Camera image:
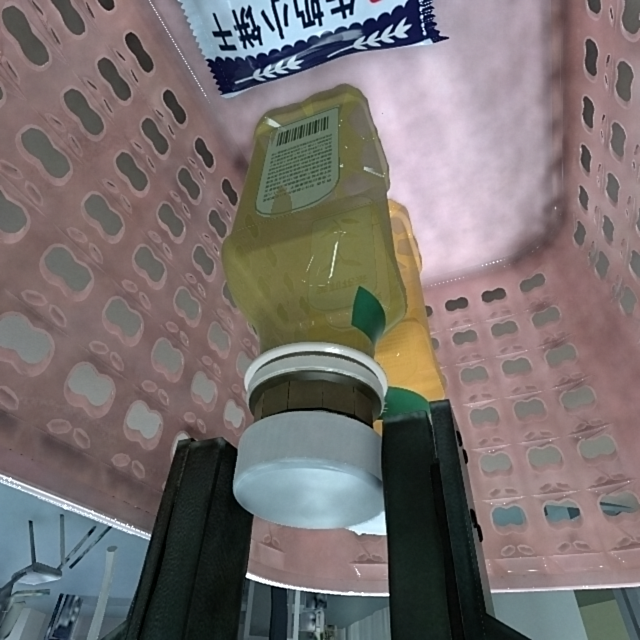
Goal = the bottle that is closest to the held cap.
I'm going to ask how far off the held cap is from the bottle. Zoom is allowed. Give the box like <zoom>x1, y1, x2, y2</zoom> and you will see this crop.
<zoom>220, 340, 430, 550</zoom>
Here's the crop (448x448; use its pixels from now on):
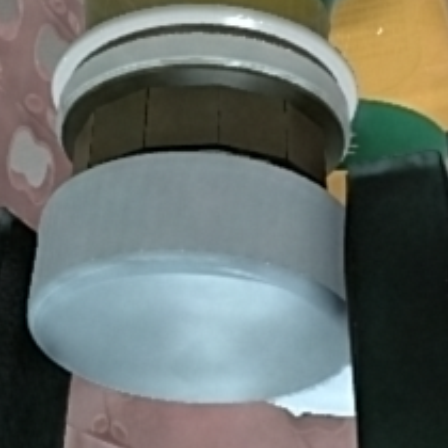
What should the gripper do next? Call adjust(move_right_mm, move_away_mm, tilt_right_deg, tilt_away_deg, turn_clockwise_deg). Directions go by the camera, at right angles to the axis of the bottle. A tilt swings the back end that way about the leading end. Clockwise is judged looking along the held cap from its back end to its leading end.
adjust(-0.1, 1.7, 2, 5, 0)
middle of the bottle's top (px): (200, 208)
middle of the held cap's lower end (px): (199, 239)
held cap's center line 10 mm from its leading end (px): (194, 319)
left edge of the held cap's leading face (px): (41, 229)
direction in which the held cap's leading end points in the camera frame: [0.05, -0.70, 0.71]
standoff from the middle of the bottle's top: 4.9 mm
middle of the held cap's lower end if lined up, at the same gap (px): (199, 245)
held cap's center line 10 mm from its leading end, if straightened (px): (196, 322)
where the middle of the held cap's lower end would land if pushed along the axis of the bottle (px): (201, 202)
